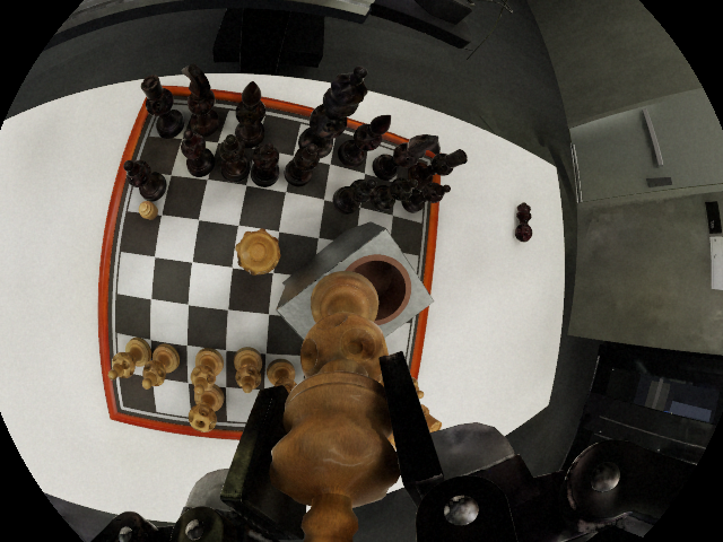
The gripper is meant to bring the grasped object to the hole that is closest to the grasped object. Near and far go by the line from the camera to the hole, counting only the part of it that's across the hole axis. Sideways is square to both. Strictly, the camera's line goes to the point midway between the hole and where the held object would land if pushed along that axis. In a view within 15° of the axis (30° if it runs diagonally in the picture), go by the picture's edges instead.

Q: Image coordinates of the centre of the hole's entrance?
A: (375, 291)
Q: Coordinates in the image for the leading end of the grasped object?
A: (344, 302)
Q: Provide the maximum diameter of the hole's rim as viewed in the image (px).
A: 64 px
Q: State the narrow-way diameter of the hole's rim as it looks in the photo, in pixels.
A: 58 px
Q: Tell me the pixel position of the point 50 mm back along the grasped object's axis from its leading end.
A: (345, 354)
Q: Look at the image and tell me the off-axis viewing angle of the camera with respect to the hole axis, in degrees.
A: 22°
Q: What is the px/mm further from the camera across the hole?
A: 1.4
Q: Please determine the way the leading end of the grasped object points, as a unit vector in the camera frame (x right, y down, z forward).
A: [-0.07, -0.26, 0.96]
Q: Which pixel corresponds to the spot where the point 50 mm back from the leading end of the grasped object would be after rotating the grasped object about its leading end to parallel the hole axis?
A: (356, 352)
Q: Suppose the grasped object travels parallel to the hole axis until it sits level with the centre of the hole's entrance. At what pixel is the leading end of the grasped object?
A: (340, 286)
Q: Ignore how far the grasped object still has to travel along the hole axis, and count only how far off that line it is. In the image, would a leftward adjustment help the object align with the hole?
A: No
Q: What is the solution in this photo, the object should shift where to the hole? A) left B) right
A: B
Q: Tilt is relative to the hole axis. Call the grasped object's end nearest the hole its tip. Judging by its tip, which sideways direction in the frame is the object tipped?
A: Right
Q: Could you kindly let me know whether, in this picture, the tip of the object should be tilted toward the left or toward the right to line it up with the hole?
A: The tip should be tilted toward the left.
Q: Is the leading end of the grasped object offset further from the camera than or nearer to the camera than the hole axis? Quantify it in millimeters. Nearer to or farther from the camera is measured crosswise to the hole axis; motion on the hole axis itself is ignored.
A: Nearer, 12 mm
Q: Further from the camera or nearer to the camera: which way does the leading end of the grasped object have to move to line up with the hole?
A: Further
